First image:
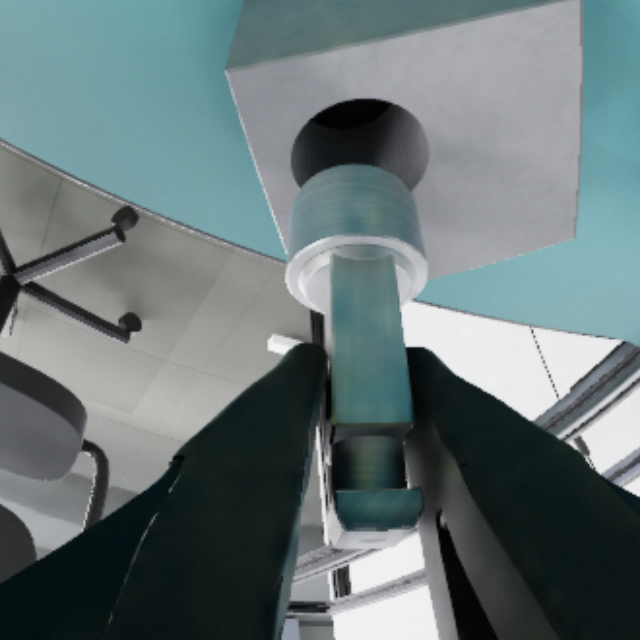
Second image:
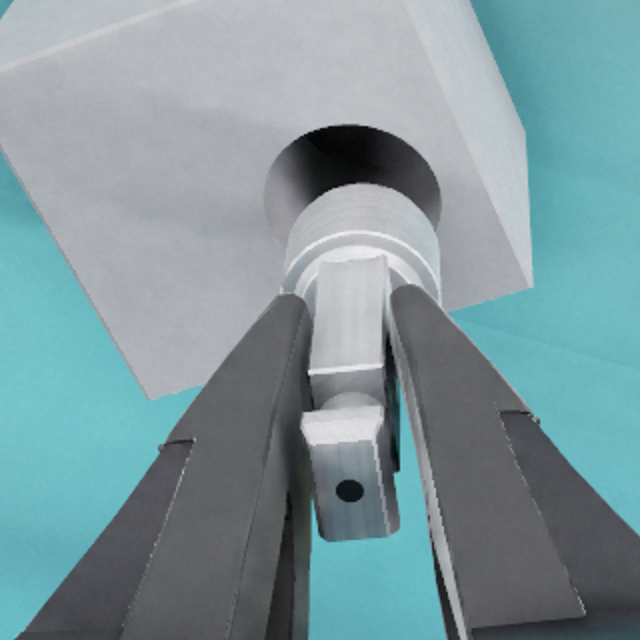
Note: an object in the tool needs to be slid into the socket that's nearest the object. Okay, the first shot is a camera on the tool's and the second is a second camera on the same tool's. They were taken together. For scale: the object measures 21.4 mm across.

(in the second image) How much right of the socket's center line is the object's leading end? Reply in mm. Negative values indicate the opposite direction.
3
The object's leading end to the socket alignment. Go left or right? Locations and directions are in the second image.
Left
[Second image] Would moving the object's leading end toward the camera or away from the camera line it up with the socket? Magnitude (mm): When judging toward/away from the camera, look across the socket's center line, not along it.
Away, 2 mm
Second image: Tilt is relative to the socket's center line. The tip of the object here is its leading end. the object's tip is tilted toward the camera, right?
no
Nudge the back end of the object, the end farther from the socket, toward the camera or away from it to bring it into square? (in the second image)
Away from it
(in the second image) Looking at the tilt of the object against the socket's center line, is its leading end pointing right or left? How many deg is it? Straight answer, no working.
Left, 1.9 degrees
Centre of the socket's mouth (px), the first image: [361, 159]
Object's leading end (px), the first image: [353, 205]
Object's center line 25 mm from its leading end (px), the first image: [360, 326]
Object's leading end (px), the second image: [363, 244]
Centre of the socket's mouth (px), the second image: [352, 202]
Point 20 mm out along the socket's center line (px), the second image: [340, 279]
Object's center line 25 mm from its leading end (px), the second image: [358, 337]
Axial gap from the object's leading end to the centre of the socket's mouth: 13 mm
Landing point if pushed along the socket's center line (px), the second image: [369, 196]
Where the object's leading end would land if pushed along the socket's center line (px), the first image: [346, 163]
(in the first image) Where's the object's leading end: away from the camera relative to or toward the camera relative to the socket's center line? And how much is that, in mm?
0 mm
